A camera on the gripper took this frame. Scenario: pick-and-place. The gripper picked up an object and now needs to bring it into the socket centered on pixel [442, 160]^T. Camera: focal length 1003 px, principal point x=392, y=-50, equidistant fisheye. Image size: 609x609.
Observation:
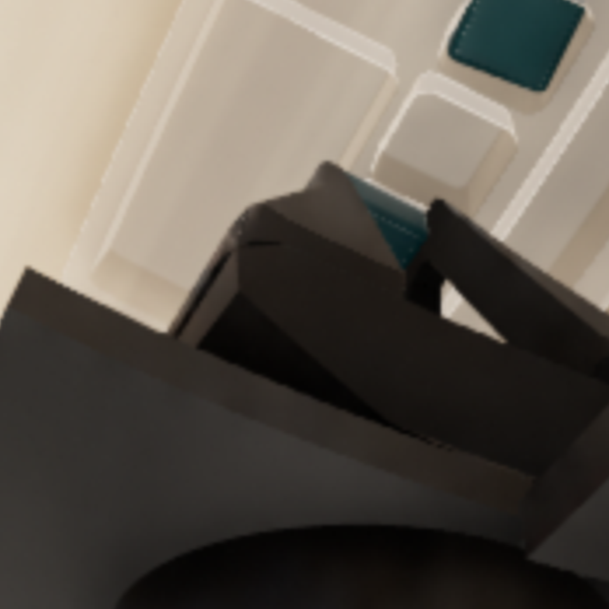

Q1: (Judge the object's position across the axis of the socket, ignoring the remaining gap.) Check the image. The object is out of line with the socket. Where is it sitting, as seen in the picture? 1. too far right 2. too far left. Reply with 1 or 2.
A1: 2

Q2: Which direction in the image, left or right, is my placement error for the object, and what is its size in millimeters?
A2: Left, 14.4 mm

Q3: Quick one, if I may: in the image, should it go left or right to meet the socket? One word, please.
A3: right

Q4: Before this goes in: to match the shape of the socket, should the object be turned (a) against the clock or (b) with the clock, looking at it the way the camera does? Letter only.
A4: a

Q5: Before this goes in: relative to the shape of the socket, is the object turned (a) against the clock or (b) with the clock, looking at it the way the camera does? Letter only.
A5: b

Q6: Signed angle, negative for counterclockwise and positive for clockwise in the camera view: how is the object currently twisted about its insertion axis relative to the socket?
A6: 3°

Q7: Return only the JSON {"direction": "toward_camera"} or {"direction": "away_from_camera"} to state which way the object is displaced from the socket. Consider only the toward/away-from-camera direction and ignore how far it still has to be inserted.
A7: {"direction": "away_from_camera"}

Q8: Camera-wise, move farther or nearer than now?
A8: Nearer
